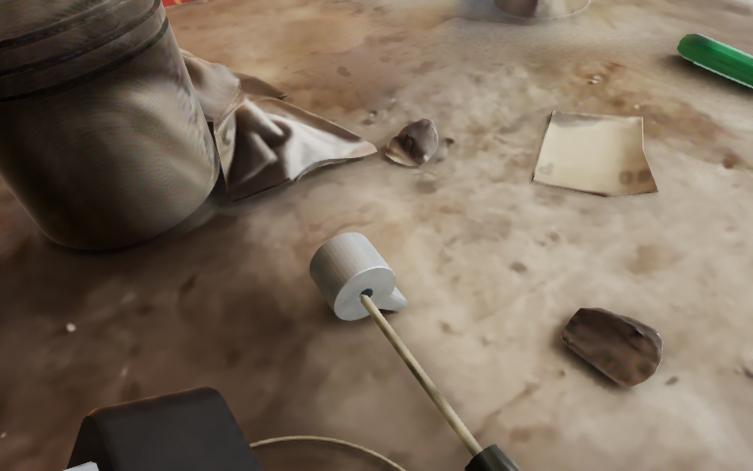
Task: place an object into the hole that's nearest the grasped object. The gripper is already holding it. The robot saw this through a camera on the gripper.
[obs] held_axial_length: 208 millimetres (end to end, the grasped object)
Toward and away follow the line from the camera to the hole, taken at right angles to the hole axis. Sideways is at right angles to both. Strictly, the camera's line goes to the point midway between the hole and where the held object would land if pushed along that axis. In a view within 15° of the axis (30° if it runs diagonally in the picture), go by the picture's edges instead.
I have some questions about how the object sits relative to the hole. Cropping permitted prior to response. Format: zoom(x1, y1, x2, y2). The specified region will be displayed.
zoom(310, 240, 410, 340)
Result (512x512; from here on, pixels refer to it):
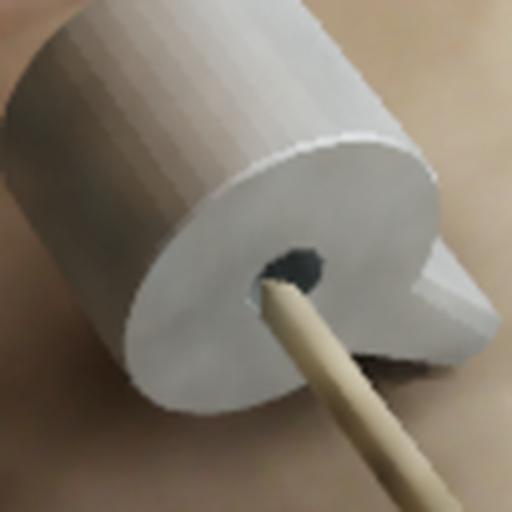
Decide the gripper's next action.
Move the object 2 mm right and 6 mm away from the camera. Then push it straight in.
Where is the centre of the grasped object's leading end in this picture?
[262, 279]
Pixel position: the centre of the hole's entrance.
[286, 281]
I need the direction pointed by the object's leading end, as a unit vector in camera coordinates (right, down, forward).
[-0.51, -0.59, 0.63]
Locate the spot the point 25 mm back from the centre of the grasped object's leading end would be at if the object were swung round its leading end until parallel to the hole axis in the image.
[418, 501]
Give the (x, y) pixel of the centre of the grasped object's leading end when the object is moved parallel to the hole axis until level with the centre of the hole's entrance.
[245, 256]
